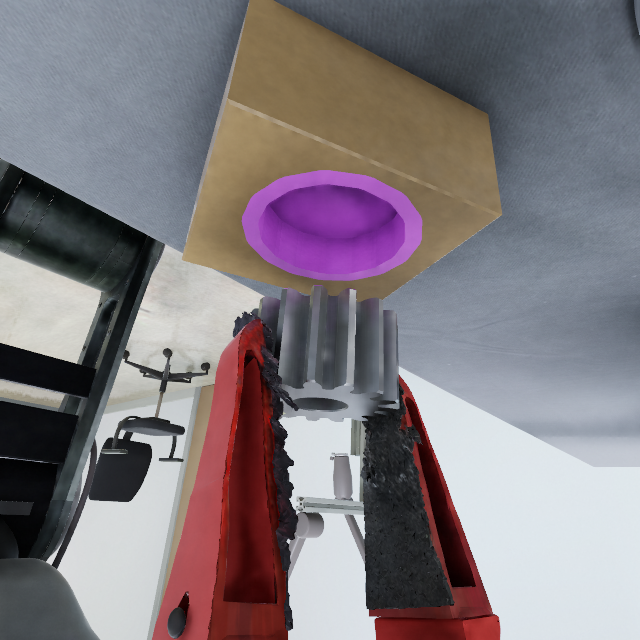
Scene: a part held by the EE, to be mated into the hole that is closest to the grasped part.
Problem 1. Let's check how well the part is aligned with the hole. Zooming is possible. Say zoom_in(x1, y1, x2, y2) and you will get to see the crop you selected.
zoom_in(210, 120, 550, 460)
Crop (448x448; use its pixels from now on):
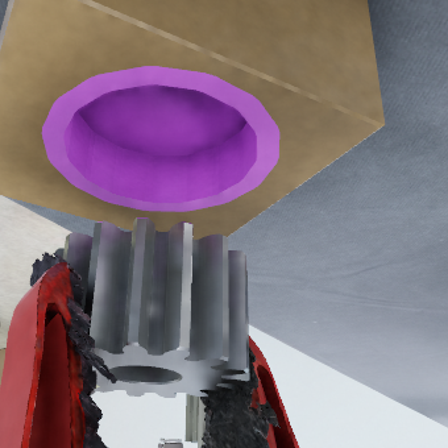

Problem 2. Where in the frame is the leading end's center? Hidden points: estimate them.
(151, 264)

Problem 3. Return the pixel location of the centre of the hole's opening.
(160, 153)

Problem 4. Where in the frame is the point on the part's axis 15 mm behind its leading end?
(147, 329)

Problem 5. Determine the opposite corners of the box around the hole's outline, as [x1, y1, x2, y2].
[64, 85, 257, 202]

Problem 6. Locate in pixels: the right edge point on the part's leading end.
(246, 270)

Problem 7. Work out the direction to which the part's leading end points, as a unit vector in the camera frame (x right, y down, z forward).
[0.06, -0.90, 0.43]

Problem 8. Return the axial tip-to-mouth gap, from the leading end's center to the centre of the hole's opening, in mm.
25

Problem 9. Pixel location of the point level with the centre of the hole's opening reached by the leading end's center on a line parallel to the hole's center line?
(157, 170)

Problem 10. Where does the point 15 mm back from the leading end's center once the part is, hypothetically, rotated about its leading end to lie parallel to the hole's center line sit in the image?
(146, 329)

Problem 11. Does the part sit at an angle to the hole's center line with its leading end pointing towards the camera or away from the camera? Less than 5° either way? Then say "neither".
neither

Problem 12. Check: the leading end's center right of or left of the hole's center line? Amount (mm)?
0 mm

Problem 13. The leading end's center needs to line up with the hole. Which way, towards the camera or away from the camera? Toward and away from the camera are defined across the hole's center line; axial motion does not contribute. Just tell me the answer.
Towards

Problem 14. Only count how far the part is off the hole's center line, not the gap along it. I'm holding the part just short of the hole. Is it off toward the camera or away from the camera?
It's off away from the camera.

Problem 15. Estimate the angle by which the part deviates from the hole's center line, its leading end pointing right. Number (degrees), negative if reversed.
0

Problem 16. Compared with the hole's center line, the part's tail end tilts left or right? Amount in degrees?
0°

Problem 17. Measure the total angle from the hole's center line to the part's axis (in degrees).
1
